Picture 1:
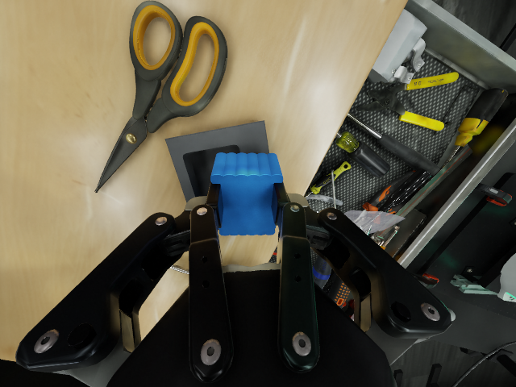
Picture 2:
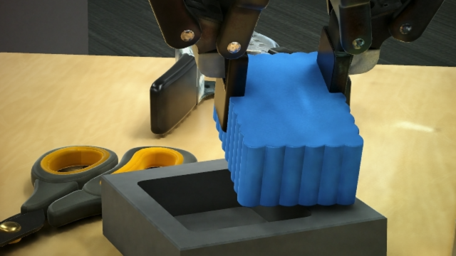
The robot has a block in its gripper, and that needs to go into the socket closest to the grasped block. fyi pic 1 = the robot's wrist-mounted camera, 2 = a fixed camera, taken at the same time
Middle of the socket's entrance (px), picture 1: [219, 185]
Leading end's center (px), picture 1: [247, 185]
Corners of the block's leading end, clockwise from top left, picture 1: [215, 152], [278, 152], [270, 210], [222, 211]
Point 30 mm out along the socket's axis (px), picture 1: [213, 197]
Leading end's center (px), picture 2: [281, 158]
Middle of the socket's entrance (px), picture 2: [221, 198]
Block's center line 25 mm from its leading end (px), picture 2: [288, 107]
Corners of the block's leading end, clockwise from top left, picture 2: [211, 113], [320, 109], [356, 205], [239, 211]
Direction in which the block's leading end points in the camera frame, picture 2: [-0.09, 0.80, 0.60]
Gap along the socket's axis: 13.4 mm
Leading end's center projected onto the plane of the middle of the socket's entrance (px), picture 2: [282, 189]
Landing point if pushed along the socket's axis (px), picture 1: [247, 181]
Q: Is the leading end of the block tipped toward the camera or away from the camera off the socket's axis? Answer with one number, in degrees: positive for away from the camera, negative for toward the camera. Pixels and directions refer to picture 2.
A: 20
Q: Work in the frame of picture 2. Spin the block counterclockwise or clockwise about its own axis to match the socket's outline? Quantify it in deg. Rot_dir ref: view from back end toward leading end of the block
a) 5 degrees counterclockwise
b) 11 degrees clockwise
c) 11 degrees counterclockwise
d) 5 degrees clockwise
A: c
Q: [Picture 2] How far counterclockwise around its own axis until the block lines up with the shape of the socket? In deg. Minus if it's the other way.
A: 11
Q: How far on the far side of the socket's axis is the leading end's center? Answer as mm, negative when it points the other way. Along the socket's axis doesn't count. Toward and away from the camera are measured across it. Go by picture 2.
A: 9.2
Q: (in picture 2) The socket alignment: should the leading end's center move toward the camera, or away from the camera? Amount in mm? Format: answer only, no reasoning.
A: Toward, 9.2 mm
